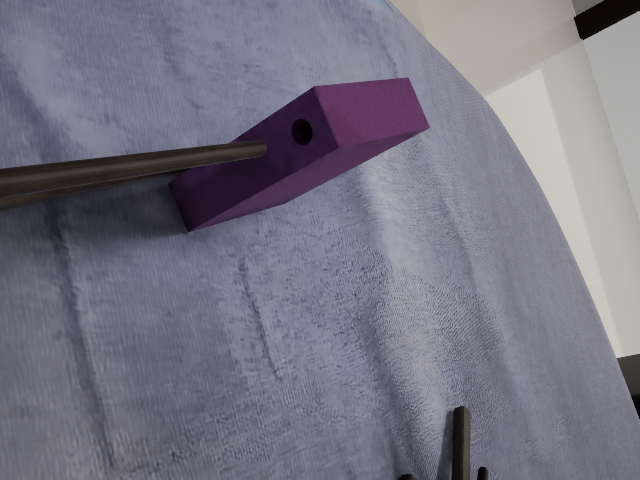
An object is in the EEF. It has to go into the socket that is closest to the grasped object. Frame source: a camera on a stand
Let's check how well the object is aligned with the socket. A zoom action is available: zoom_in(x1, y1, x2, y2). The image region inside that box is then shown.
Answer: zoom_in(180, 60, 350, 230)
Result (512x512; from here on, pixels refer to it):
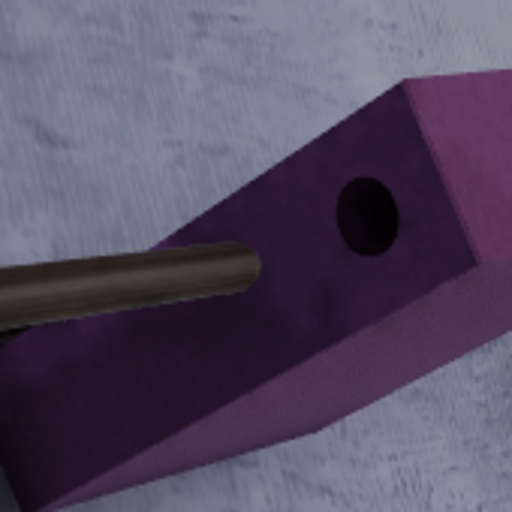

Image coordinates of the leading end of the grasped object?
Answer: (246, 265)

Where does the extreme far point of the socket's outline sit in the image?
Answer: (336, 222)

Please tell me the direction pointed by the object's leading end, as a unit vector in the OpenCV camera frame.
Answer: [0.56, -0.20, 0.81]

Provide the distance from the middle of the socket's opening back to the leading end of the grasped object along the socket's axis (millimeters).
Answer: 11.1

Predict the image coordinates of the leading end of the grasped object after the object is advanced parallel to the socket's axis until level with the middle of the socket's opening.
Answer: (323, 250)

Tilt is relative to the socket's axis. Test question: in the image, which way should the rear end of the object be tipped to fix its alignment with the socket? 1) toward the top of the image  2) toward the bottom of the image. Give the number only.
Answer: 2

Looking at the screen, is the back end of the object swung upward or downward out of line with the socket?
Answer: upward

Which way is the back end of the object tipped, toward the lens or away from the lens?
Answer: Toward the lens

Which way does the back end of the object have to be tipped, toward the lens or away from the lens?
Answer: Away from the lens

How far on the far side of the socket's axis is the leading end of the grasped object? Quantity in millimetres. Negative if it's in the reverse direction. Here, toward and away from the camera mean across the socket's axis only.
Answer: +6.0

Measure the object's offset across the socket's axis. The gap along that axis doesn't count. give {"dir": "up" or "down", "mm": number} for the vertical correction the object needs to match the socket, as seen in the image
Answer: {"dir": "up", "mm": 2.4}

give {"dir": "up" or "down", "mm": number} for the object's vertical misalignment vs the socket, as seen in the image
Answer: {"dir": "down", "mm": 2.4}
